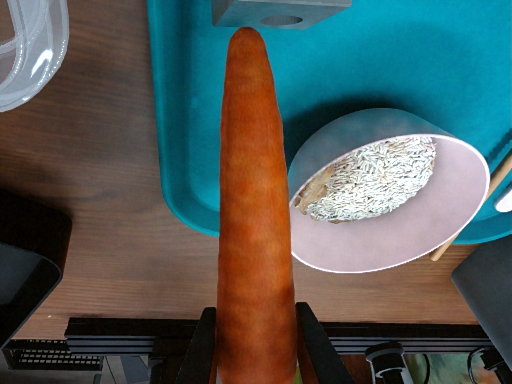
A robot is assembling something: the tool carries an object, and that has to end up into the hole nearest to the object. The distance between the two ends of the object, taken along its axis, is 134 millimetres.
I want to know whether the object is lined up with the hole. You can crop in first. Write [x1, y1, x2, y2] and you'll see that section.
[130, 0, 370, 240]
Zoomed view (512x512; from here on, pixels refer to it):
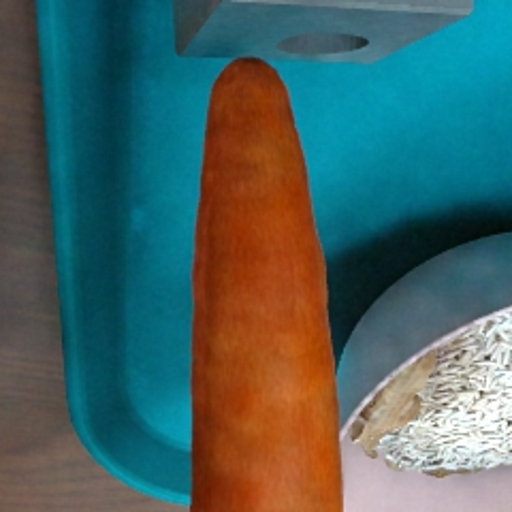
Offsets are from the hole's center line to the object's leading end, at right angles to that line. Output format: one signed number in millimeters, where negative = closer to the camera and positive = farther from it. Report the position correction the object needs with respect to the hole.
13.6
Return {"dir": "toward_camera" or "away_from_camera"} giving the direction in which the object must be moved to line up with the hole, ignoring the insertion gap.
{"dir": "away_from_camera"}
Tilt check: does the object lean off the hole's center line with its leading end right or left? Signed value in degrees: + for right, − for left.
0
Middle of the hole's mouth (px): (322, 44)
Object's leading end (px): (248, 54)
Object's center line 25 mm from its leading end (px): (254, 253)
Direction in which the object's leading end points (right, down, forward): [-0.03, -0.96, -0.27]
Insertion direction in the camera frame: [-0.03, -0.96, -0.27]
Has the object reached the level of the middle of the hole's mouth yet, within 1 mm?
No
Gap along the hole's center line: 3.8 mm
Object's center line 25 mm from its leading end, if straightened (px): (255, 253)
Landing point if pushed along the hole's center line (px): (247, 21)
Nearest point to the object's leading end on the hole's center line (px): (322, 72)
